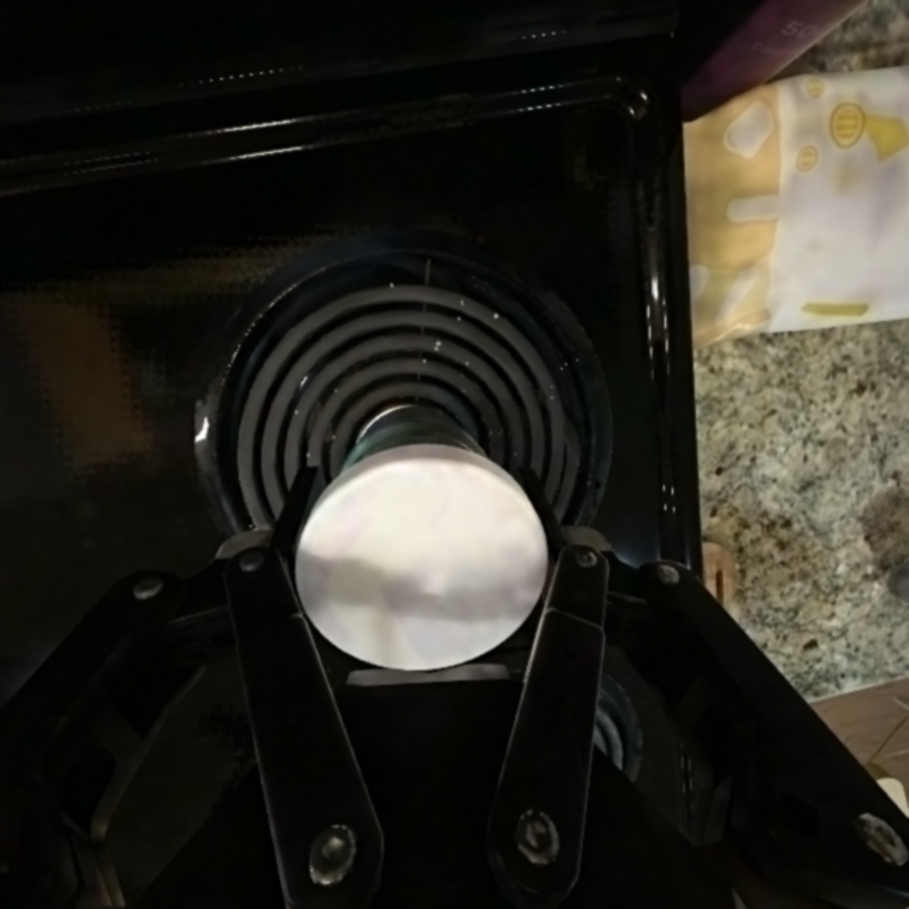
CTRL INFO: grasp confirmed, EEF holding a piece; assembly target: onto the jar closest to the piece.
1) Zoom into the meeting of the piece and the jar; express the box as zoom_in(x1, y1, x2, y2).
zoom_in(160, 290, 590, 720)
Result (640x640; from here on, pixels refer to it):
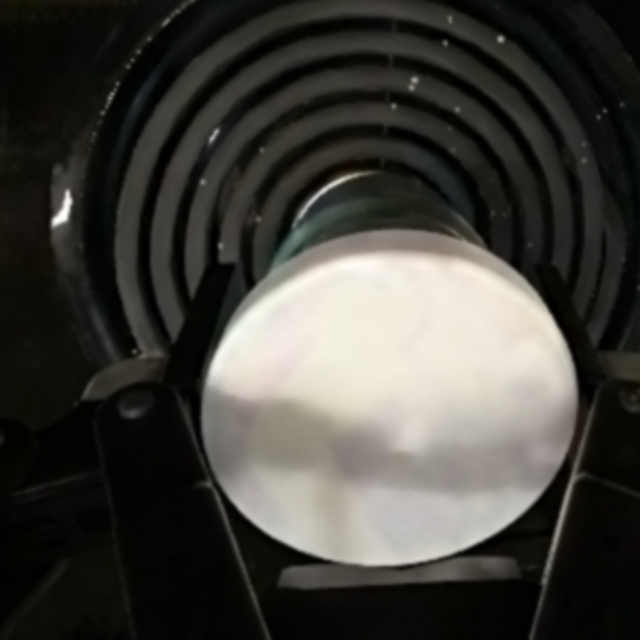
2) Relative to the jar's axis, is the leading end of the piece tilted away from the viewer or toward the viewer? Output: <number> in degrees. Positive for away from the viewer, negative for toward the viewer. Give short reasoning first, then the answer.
Leading end at [392, 390]
10 mm back along its center line: [393, 423]
If it were straight, that would be at [394, 416]
The difference has a component of 7.0 px away from the viewer
At about 5.18 px/mm, that's 7.0 / 5.18 = 1.4 mm
Its tail end leans asin(1.4 / 10) = 8° that way, so its leading end points toward the viewer
=> -8
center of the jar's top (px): [385, 335]
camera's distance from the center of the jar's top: 14.8 cm
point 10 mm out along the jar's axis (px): [386, 352]
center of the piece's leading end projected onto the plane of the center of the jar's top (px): [388, 334]
